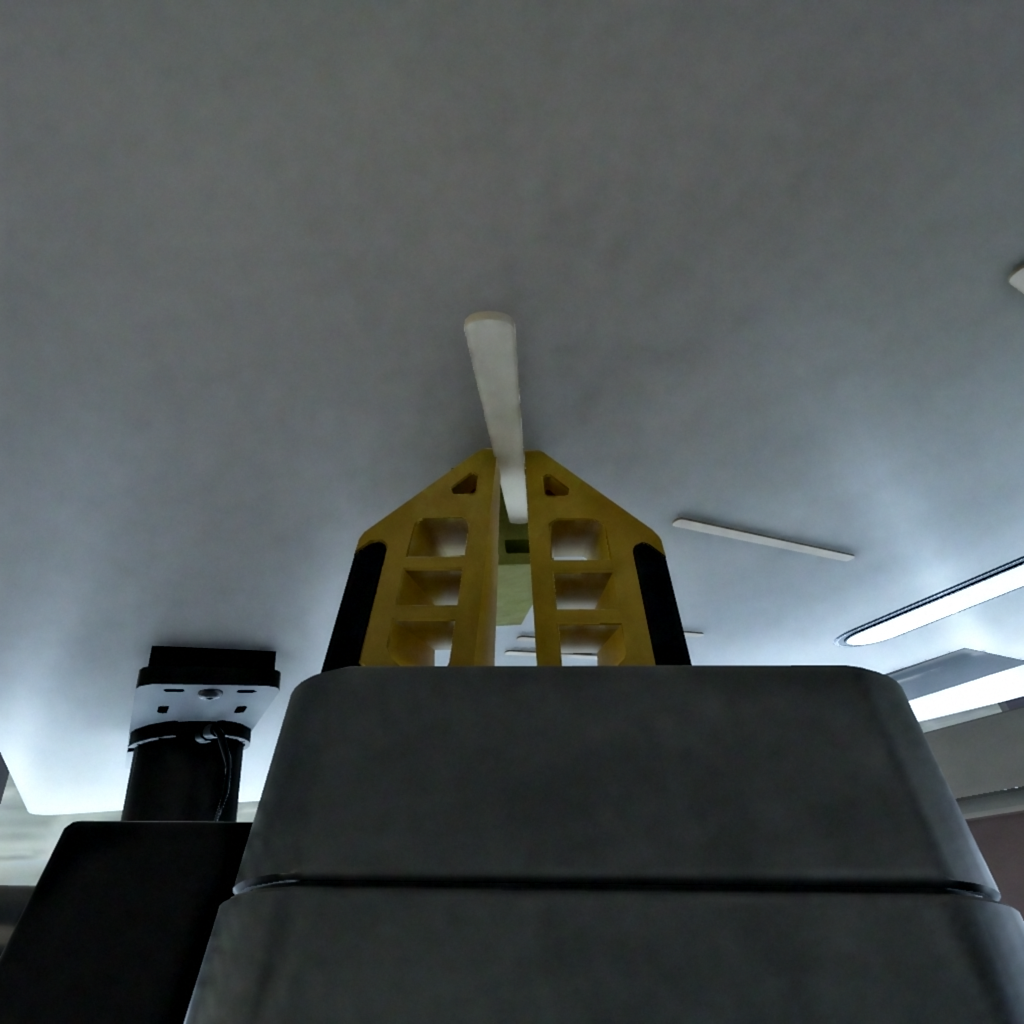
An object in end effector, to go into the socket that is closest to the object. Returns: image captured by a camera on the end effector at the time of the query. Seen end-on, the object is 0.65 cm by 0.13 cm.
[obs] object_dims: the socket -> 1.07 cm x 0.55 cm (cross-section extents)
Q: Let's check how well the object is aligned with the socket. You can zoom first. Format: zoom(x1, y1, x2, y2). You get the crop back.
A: zoom(460, 440, 600, 580)
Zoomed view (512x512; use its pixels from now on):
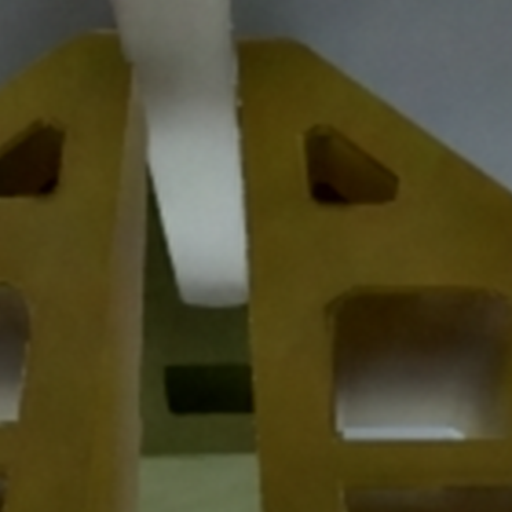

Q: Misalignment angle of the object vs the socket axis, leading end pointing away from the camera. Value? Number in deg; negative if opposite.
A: 26

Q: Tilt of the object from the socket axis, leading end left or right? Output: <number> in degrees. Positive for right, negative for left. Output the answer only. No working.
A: 5

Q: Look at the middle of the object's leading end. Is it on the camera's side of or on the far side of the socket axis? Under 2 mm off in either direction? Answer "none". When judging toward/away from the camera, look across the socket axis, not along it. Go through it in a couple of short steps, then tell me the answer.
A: Leading end at (216, 299), socket at (219, 388)
Gap along the axis ≈ 2.9 mm
Pushed straight in, it lands at (209, 315)
Its miss has a component of 63.9 px away from the camera
Scale that way ≈ 8.63 px/mm
Offset = 63.9 / 8.63 = 7.4 mm
Answer: Far side

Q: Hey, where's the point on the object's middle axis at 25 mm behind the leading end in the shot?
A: (208, 247)

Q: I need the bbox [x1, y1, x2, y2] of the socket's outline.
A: [161, 363, 278, 415]

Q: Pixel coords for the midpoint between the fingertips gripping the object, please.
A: (184, 65)

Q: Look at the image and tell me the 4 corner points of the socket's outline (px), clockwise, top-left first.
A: (161, 364), (269, 363), (278, 413), (169, 415)

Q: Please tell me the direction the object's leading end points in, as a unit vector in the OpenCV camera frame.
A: [0.04, 0.20, 0.98]

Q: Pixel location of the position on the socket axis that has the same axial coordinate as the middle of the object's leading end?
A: (226, 373)

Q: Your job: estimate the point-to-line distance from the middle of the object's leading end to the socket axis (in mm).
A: 8.2
